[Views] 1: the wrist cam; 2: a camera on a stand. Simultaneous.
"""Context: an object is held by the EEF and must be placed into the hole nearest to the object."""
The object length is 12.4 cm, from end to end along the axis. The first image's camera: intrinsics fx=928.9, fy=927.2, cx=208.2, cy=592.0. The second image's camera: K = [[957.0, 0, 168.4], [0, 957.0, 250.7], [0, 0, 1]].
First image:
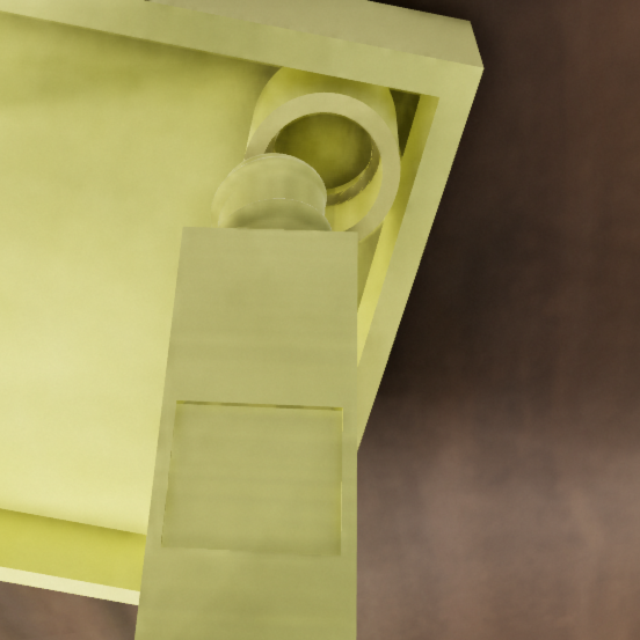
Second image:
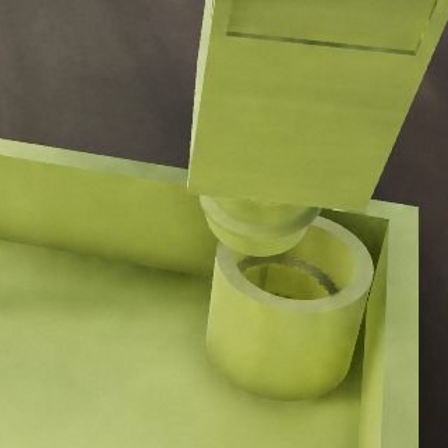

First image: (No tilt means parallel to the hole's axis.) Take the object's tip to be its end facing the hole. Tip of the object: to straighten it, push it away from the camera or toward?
Away
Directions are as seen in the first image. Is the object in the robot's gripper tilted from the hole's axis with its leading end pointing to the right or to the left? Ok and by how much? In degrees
left, 2°
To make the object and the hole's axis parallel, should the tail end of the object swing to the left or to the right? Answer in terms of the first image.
left
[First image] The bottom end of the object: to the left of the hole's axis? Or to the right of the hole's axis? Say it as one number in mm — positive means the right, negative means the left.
-8.9
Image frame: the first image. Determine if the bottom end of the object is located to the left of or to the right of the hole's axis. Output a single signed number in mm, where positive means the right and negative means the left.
-8.9
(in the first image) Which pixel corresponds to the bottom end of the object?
(273, 195)
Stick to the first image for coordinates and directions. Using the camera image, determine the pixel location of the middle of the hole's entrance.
(320, 177)
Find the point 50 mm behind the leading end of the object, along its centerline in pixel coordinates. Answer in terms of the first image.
(261, 400)
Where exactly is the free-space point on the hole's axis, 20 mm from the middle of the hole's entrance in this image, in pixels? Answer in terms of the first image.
(317, 220)
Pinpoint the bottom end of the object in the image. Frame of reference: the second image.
(257, 214)
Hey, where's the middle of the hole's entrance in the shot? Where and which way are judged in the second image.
(294, 258)
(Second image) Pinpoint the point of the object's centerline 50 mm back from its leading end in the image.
(305, 30)
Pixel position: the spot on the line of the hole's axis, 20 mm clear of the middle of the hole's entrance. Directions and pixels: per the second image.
(309, 178)
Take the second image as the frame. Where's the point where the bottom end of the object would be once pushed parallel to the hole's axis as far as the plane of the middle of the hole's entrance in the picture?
(251, 254)
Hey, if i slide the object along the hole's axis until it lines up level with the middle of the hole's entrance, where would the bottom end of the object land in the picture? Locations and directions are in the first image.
(276, 174)
